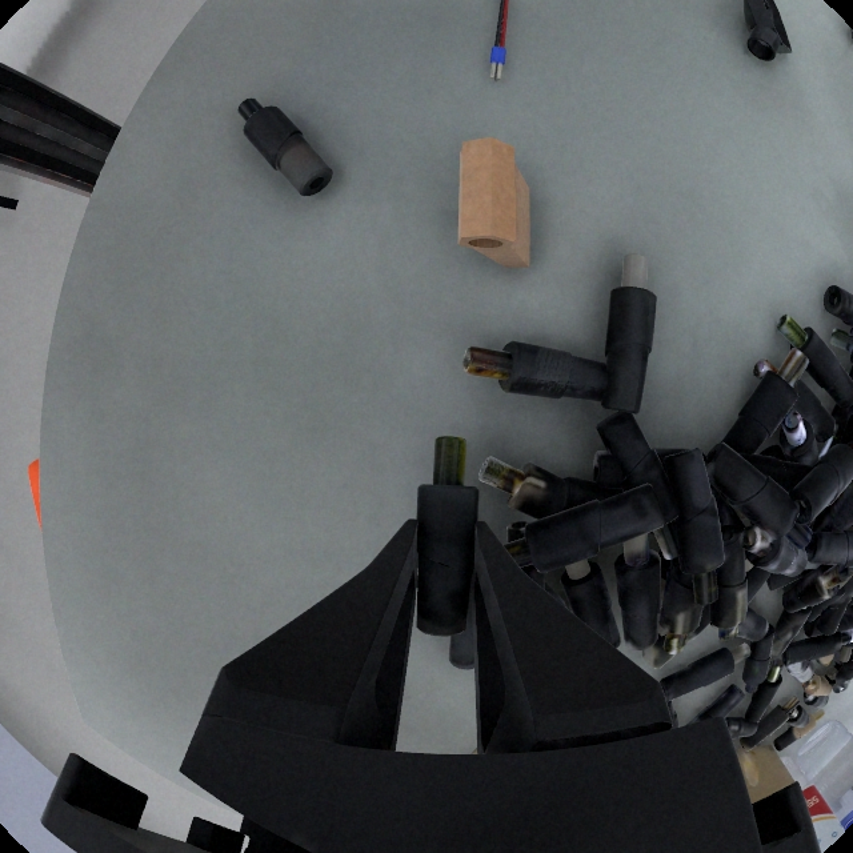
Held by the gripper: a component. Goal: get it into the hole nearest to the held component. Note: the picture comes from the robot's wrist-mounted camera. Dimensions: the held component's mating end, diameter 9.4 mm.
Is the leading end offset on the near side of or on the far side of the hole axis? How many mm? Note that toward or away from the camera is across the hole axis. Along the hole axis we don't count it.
0.6 mm to the far side

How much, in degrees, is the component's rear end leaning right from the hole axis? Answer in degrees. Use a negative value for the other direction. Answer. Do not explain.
1

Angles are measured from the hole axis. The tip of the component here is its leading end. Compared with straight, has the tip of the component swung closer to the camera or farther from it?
farther

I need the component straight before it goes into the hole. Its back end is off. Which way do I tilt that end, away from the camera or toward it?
Away from the camera.

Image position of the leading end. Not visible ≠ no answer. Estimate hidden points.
(450, 438)

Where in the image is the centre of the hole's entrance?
(485, 243)

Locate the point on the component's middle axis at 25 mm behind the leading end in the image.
(446, 524)

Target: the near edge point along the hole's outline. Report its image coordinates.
(486, 238)

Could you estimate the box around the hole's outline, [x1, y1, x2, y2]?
[468, 238, 503, 247]

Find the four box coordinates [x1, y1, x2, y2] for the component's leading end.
[435, 435, 466, 440]

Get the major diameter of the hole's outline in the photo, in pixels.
35

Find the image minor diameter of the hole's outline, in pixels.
9

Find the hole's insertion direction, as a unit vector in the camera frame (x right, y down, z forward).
[0.04, -0.98, -0.19]

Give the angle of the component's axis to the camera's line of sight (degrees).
82

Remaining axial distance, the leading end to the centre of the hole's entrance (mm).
57.0 mm

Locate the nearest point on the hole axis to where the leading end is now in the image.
(477, 440)

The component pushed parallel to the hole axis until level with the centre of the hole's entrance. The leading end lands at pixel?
(458, 242)
